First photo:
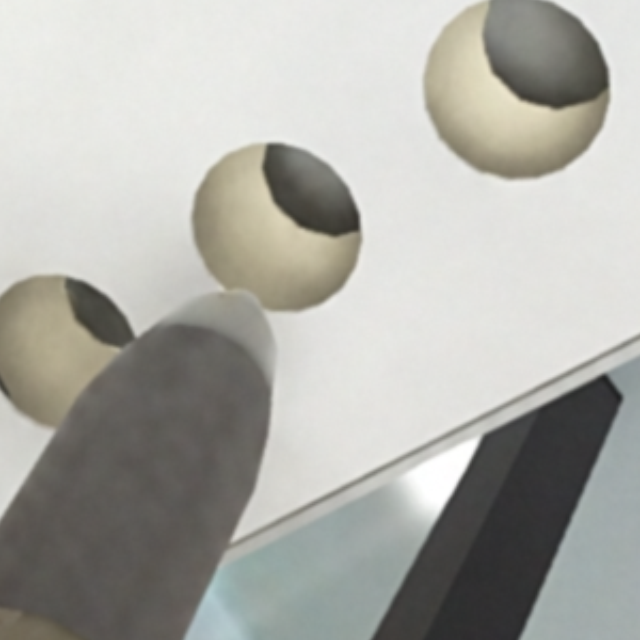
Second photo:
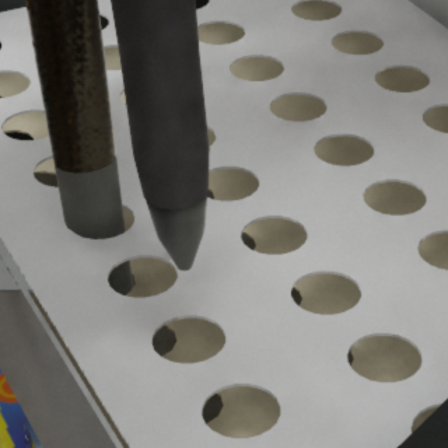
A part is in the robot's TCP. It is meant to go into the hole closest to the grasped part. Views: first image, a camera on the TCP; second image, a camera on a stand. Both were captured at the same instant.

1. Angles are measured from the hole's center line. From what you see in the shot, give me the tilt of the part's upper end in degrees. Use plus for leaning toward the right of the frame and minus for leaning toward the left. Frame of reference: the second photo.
-2.7°

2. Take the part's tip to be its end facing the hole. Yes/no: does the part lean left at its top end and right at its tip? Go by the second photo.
yes

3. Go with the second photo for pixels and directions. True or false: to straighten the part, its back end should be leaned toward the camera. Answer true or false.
false

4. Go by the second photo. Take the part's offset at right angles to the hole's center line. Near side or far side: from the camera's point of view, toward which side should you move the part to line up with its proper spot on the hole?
Far side

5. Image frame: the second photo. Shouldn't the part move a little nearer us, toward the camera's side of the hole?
No

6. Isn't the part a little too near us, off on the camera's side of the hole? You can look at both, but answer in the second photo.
Yes
